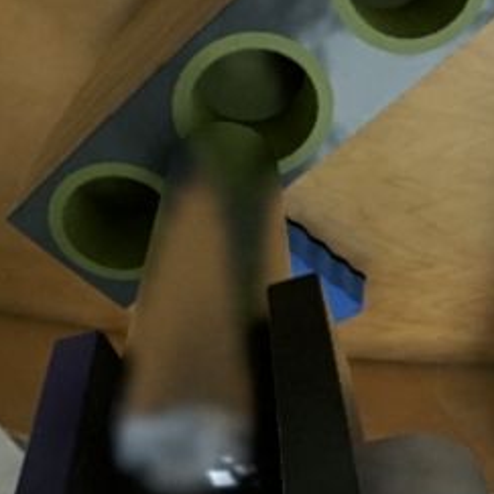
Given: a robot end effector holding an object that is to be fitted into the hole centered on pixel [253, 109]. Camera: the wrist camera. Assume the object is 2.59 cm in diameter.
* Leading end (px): [223, 170]
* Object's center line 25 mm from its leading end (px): [220, 225]
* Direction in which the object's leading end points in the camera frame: [0.07, -0.42, 0.91]
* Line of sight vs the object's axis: 26°
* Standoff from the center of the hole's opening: 1.5 mm
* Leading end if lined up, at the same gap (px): [254, 112]
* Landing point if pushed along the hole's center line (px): [223, 167]
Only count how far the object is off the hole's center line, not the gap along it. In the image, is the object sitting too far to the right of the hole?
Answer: No
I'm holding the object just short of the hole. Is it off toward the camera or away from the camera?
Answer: It's off away from the camera.
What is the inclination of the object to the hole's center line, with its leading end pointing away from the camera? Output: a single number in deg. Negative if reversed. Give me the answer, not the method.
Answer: +5
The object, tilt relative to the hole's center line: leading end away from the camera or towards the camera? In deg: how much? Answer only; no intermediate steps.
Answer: Away, 5°
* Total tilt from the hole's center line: 5°
